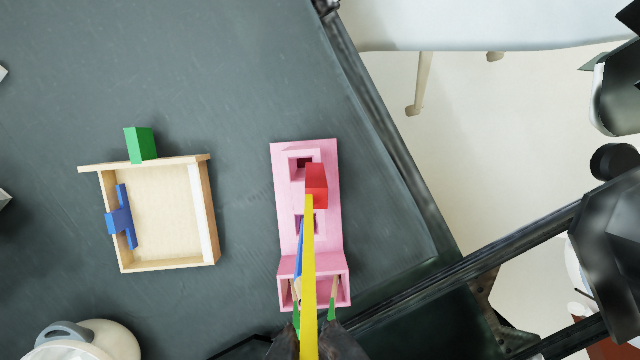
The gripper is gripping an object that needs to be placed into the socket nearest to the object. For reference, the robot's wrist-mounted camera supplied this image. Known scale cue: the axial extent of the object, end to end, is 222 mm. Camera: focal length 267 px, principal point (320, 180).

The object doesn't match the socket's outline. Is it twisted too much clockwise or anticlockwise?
clockwise

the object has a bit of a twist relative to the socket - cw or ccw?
cw

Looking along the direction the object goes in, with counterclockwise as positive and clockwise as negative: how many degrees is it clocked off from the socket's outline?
-5°

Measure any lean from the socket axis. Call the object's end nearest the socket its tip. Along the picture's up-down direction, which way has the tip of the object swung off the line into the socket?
Upward

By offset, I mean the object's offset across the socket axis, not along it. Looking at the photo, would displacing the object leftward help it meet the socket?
Yes

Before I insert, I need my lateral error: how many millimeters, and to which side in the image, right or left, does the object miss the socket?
10.7 mm, right
